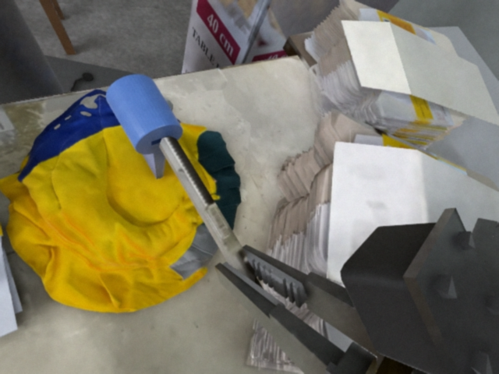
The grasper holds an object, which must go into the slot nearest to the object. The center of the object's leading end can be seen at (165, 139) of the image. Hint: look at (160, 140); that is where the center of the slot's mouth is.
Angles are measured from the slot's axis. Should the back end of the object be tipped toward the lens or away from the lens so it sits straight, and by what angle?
Away from the lens, 3°
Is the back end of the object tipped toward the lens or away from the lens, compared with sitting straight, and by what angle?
Toward the lens, 3°
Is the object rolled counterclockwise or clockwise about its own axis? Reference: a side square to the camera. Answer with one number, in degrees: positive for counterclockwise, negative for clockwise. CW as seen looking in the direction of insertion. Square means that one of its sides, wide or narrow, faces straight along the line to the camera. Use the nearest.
-24
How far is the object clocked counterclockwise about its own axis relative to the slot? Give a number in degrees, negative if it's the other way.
-8
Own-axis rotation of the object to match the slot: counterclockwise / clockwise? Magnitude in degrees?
Counterclockwise, 8°
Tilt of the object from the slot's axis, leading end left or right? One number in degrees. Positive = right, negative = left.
0
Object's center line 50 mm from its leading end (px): (208, 209)
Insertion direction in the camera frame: [-0.53, -0.85, 0.09]
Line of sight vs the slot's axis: 65°
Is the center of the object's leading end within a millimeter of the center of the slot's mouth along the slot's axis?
Yes
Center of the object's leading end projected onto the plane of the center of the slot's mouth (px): (165, 137)
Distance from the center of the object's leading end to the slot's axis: 3.0 mm
